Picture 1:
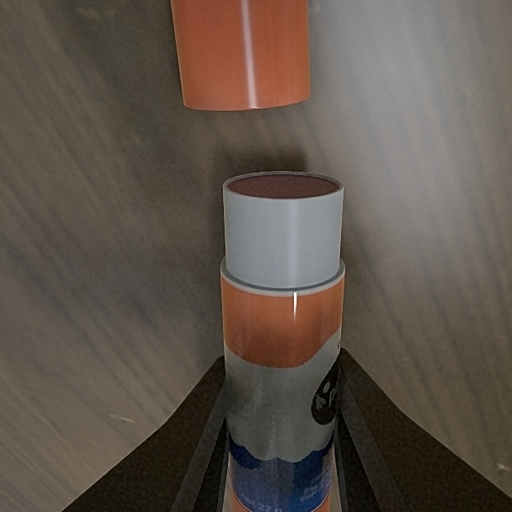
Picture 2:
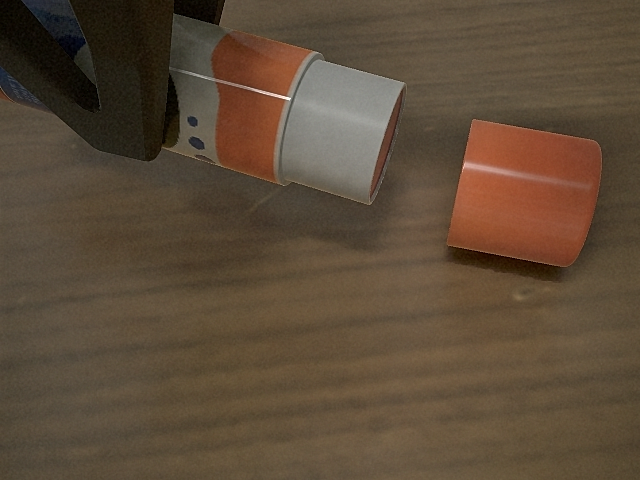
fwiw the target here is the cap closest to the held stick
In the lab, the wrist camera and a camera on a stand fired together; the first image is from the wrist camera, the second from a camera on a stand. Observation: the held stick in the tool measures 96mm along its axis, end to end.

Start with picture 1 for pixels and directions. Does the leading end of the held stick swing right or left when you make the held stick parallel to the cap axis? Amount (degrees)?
3.3 deg left
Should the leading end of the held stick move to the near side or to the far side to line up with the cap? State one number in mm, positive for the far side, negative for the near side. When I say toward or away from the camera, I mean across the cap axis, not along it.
+14.6
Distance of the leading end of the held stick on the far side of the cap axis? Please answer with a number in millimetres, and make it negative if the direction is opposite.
-14.6
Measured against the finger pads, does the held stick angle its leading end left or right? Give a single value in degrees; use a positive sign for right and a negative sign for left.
-0.2
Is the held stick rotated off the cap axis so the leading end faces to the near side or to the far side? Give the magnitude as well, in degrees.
5.5 deg to the far side
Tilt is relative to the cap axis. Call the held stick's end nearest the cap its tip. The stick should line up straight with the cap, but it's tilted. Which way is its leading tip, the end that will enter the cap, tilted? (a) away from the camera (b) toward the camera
a
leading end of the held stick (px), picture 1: (283, 183)
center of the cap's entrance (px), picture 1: (247, 99)
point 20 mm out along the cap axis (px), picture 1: (254, 186)
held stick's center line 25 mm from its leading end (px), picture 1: (282, 293)
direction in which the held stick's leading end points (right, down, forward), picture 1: [0.00, -0.93, -0.36]
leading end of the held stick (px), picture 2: (388, 145)
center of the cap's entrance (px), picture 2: (459, 182)
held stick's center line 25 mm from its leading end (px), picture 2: (268, 111)
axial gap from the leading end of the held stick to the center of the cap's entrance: 14.6 mm
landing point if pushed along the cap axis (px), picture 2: (463, 158)
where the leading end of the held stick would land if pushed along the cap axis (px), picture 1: (279, 108)
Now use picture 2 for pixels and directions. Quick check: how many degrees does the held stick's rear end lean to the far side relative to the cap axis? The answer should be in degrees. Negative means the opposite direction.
-2.0
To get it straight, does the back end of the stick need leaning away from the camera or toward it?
Away from the camera
